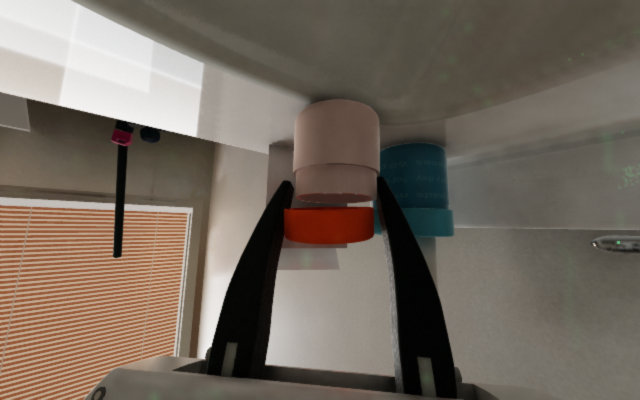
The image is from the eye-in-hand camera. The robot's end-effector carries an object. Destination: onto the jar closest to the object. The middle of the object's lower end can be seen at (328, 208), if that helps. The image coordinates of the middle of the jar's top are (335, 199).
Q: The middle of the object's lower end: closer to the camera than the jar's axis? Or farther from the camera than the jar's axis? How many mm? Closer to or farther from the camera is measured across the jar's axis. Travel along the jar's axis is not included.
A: Hard to tell from this view: probably between 6.0 mm closer and 15.0 mm farther. A closer look or another angle would help.
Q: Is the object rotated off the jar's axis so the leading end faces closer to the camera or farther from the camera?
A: closer
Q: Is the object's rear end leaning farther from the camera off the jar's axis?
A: yes
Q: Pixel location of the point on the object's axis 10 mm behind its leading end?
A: (328, 223)
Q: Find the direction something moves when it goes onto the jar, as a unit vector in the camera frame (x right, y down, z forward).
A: [0.02, -0.99, 0.12]
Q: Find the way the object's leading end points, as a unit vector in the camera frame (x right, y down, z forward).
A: [-0.02, -1.00, 0.00]
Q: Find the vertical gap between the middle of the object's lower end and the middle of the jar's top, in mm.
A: 5.8
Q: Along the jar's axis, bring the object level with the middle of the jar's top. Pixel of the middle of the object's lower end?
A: (328, 198)
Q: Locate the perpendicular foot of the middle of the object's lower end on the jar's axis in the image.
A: (335, 208)
